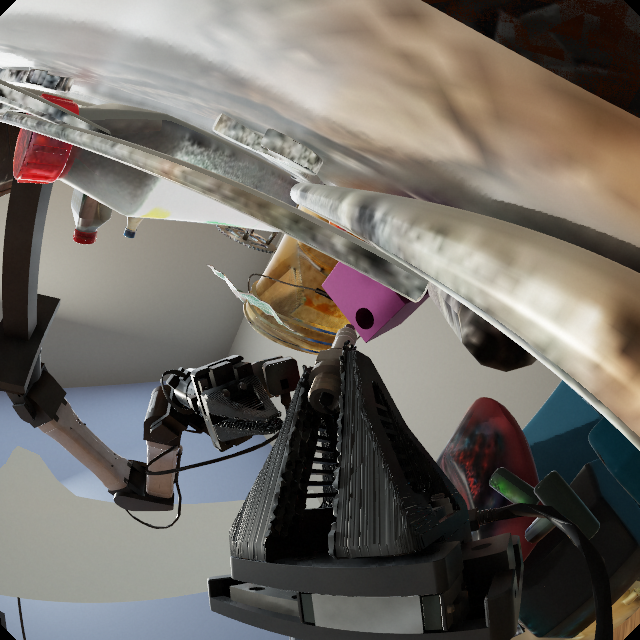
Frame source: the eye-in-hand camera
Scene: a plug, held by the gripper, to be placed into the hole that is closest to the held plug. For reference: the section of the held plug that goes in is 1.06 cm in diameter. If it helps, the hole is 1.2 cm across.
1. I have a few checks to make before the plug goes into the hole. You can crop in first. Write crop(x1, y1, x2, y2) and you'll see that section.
crop(250, 240, 400, 390)
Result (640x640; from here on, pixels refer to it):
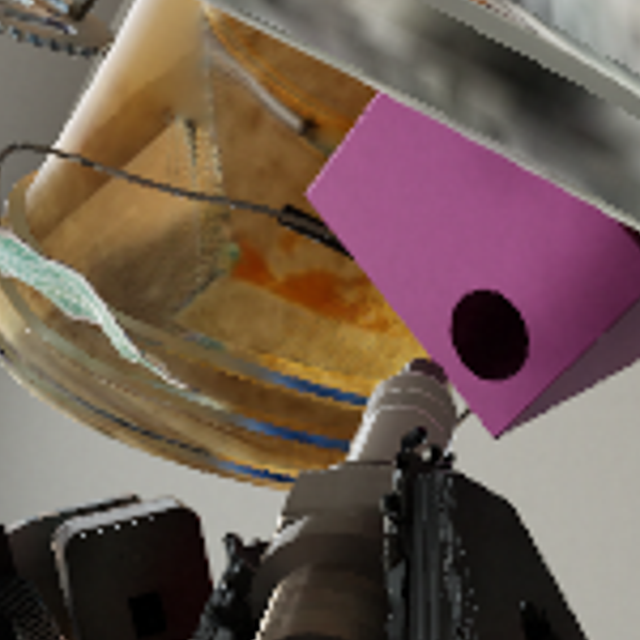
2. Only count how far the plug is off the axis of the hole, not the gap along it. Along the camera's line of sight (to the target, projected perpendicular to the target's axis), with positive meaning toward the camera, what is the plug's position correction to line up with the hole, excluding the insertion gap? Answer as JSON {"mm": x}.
{"mm": 3.3}
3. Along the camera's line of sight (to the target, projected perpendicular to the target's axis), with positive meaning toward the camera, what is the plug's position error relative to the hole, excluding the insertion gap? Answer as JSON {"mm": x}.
{"mm": -3.3}
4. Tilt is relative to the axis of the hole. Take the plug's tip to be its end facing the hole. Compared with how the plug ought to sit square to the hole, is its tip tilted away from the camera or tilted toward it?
Away from the camera
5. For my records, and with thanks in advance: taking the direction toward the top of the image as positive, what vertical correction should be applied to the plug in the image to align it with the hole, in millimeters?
+1.5 mm
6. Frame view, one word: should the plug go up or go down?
up
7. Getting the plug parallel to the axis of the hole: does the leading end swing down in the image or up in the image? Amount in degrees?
Down, 22 deg
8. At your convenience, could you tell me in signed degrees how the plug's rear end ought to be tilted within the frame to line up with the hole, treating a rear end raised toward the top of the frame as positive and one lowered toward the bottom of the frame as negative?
+22°
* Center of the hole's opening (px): (488, 335)
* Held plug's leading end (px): (424, 377)
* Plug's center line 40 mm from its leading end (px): (361, 572)
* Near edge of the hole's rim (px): (524, 320)
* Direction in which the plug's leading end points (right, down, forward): [0.23, -0.45, 0.86]
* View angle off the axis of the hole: 38 deg
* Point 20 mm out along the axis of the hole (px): (390, 378)
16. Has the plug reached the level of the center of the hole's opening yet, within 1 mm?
No
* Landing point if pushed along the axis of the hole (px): (474, 354)
